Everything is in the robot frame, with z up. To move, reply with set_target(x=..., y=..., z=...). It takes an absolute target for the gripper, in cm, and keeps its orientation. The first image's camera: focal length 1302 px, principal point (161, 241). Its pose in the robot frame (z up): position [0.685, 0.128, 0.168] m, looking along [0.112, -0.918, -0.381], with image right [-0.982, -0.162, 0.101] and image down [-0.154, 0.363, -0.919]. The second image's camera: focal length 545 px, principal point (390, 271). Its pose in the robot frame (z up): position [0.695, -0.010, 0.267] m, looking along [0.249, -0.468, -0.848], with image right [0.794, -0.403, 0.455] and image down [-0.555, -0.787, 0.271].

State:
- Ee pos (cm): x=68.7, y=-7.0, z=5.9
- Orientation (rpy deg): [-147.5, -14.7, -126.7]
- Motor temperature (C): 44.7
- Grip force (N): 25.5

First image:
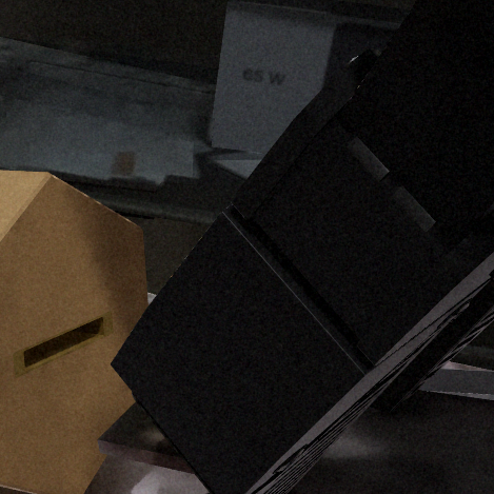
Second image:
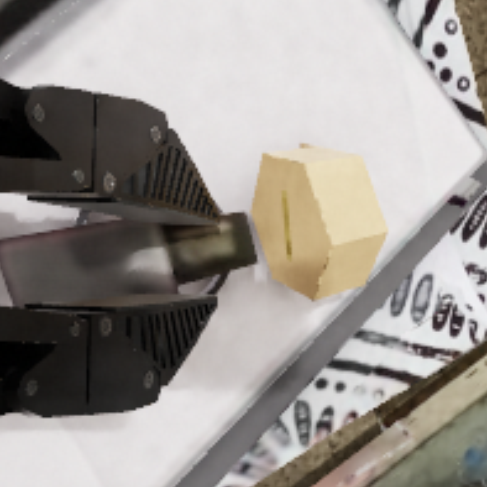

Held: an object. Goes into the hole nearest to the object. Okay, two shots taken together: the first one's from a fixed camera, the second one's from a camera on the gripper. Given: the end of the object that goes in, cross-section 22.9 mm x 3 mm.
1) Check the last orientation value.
[-147.5, -14.7, -126.7]
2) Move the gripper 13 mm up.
set_target(x=68.7, y=-7.0, z=7.2)
